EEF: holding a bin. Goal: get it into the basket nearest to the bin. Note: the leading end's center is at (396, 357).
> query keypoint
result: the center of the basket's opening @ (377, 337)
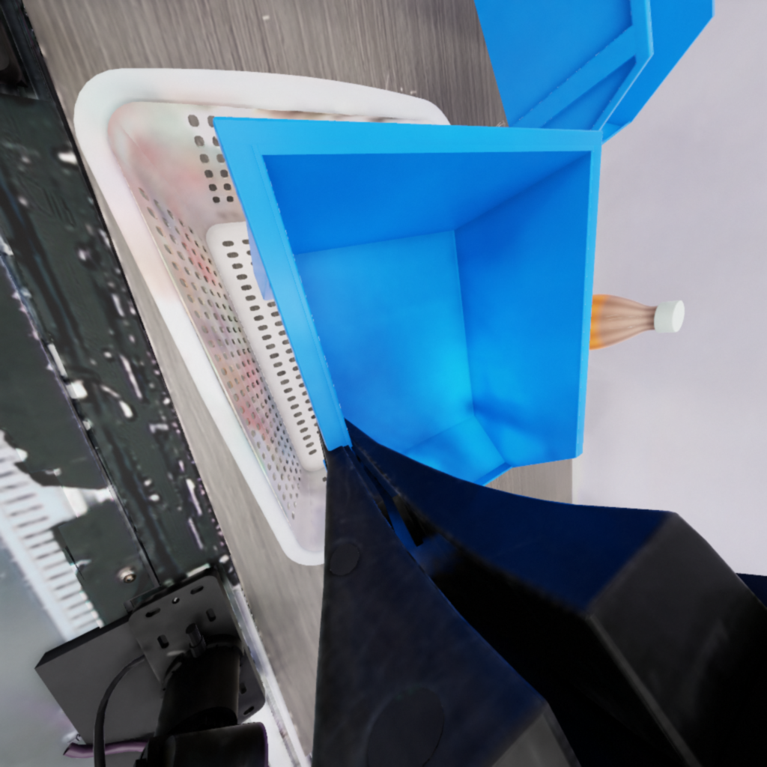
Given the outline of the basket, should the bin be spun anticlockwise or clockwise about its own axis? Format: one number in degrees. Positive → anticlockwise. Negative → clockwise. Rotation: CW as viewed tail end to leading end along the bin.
1
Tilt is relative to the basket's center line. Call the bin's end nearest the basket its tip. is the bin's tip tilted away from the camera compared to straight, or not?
yes
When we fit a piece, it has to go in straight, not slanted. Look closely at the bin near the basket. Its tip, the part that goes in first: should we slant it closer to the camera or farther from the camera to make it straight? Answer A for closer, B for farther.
A
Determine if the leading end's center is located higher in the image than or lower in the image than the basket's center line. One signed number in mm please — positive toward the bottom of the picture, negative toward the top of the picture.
17.0
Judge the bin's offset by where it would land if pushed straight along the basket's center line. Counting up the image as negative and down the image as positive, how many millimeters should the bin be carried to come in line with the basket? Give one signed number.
-17.0 mm
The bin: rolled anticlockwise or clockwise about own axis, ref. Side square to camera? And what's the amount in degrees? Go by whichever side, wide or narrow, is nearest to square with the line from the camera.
anticlockwise, 30°
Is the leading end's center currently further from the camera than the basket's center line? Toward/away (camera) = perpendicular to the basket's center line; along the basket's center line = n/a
yes
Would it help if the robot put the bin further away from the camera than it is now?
No
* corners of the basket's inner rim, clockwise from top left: (70, 89), (446, 117), (499, 436), (307, 567)
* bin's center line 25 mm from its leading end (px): (411, 362)
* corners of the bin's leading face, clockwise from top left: (248, 258), (460, 227), (479, 413), (332, 487)
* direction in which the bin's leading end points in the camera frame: [-0.43, -0.22, 0.88]
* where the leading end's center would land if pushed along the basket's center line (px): (388, 357)
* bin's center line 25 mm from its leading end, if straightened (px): (412, 359)
